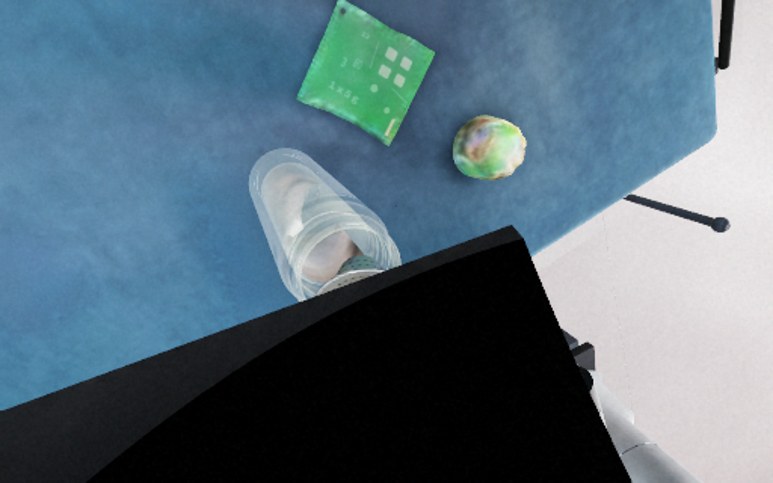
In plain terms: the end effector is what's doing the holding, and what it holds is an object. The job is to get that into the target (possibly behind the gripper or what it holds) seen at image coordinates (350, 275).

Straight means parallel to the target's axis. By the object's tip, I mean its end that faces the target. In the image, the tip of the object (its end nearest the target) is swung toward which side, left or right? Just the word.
right

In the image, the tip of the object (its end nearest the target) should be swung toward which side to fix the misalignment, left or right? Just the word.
left

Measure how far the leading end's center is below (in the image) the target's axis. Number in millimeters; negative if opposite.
-4.2

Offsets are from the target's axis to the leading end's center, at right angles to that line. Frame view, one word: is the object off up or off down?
up

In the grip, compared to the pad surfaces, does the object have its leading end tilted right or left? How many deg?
Can't tell exactly from this view: somewhere between 12.0 degrees left and 22.0 degrees right. A closer look or another angle would help.

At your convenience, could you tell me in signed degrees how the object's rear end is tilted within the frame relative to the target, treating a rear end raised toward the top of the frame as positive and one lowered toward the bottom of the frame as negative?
-13.9°

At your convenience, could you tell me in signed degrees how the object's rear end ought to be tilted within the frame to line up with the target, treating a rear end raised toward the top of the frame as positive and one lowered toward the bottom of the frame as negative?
+13.9°

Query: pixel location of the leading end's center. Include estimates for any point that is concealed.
(360, 271)

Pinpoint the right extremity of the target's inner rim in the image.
(396, 268)

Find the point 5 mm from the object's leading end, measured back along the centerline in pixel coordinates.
(361, 278)

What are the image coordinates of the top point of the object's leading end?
(360, 254)

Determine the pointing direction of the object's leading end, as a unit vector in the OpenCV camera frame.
[-0.12, -0.58, 0.81]

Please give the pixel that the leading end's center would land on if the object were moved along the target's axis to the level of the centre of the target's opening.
(356, 266)
